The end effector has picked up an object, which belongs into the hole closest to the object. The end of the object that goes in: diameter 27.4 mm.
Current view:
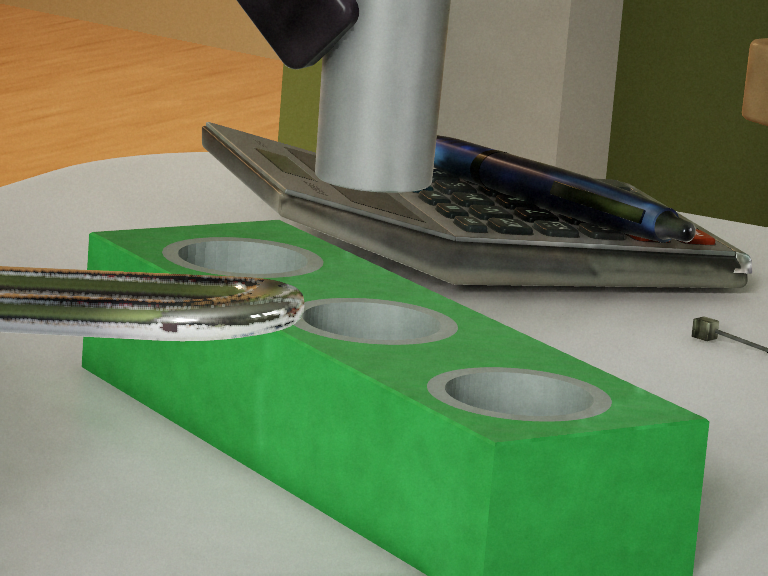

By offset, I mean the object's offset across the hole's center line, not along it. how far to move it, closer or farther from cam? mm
closer, 6.4 mm
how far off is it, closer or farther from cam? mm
farther, 6.4 mm
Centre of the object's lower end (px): (373, 179)
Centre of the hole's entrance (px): (371, 320)
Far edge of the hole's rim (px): (373, 303)
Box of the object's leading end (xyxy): [314, 166, 431, 193]
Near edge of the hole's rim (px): (370, 339)
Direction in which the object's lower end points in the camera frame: [-0.08, 0.96, 0.25]
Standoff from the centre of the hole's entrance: 31.4 mm
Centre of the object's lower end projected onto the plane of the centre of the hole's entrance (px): (362, 312)
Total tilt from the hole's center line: 0 deg
